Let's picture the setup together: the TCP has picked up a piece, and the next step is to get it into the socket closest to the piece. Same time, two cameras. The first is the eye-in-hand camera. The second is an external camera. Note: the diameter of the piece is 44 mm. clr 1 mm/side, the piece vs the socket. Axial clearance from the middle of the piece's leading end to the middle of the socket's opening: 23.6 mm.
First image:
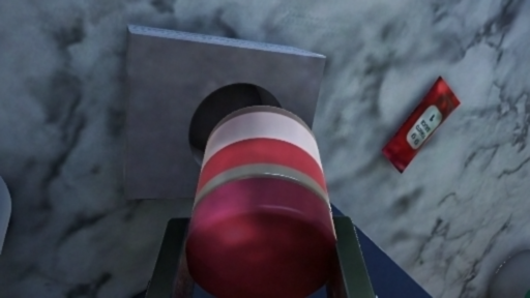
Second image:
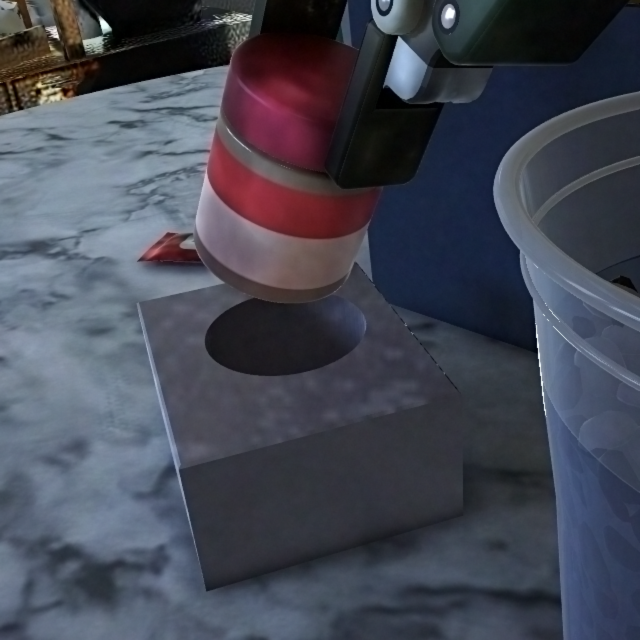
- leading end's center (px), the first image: [261, 151]
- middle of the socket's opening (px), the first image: [239, 133]
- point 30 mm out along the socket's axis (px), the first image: [262, 158]
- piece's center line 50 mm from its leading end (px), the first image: [261, 253]
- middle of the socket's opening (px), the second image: [285, 329]
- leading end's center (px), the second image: [271, 253]
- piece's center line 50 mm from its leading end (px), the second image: [319, 90]
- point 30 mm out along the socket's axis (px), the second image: [272, 234]
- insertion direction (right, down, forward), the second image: [0.09, 0.86, 0.51]
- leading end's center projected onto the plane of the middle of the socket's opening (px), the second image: [281, 326]
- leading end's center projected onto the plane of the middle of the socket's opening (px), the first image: [244, 132]
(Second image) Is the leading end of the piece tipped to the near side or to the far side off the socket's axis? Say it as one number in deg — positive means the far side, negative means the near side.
14
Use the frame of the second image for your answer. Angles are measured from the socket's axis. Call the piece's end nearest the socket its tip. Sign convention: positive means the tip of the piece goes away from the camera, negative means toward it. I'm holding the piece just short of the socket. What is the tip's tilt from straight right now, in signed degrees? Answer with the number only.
14
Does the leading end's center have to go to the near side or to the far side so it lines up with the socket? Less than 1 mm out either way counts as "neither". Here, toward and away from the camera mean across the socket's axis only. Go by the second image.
near side
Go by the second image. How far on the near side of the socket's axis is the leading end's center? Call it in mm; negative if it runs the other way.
-2.0
